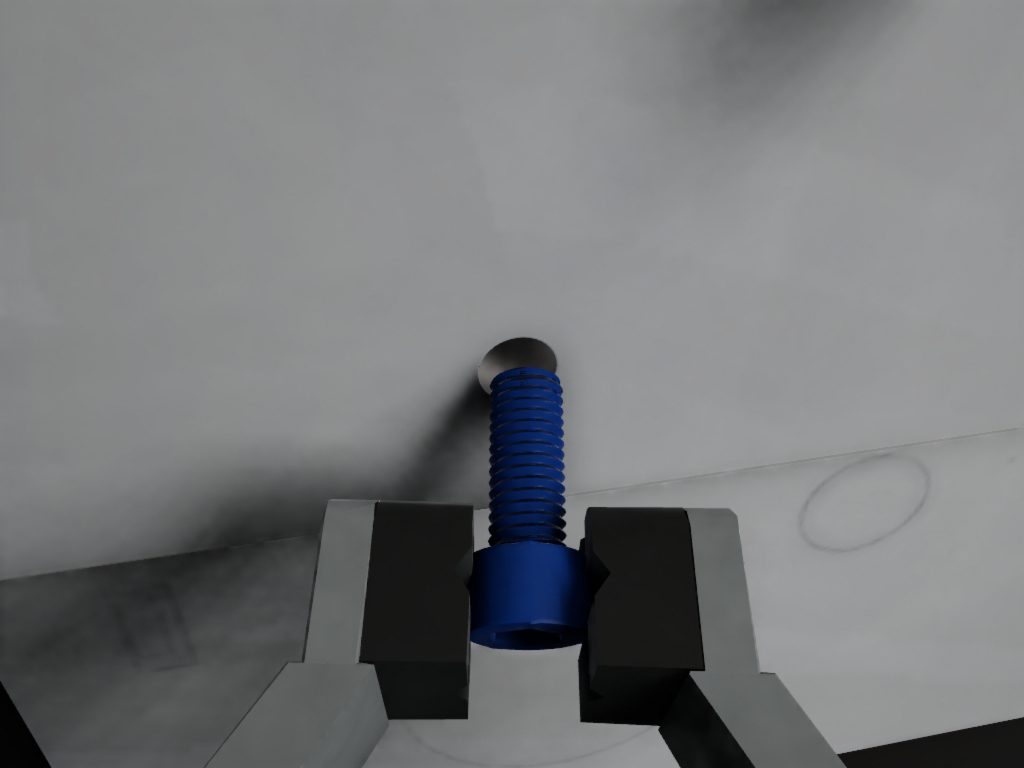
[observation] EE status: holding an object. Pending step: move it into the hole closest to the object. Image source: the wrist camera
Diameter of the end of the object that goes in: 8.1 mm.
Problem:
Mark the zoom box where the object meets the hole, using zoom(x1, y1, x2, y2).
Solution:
zoom(330, 300, 720, 690)
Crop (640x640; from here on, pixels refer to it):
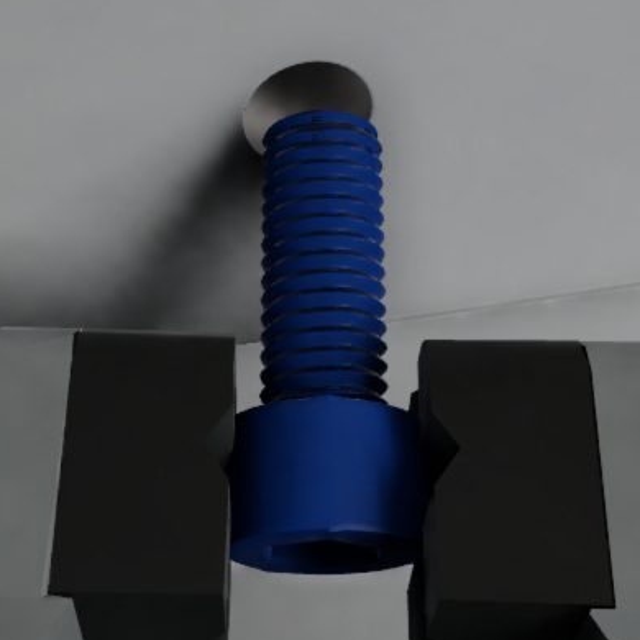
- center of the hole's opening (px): (308, 115)
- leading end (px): (322, 137)
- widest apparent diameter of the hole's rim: 127 px
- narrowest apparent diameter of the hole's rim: 97 px
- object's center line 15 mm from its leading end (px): (323, 346)
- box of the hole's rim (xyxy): [244, 63, 370, 165]
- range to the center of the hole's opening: 11.0 cm
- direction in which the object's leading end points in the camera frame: [0.00, -0.89, 0.45]
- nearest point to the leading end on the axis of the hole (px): (316, 141)
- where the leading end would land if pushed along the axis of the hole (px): (313, 111)
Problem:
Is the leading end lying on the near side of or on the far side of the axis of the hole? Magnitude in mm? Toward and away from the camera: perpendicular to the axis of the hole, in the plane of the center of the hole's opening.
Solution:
0 mm
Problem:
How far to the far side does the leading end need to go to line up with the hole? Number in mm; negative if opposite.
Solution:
0
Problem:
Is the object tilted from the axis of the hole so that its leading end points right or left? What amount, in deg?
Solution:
16.0° right
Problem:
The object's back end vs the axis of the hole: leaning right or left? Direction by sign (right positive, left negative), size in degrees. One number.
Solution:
-16.0
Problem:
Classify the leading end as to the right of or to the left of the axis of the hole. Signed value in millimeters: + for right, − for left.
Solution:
0
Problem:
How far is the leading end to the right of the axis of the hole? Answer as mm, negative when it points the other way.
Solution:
0
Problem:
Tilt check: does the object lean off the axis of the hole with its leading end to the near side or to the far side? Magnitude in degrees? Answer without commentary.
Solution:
21.2° to the near side
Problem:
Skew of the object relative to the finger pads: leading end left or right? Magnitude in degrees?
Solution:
1.0° left
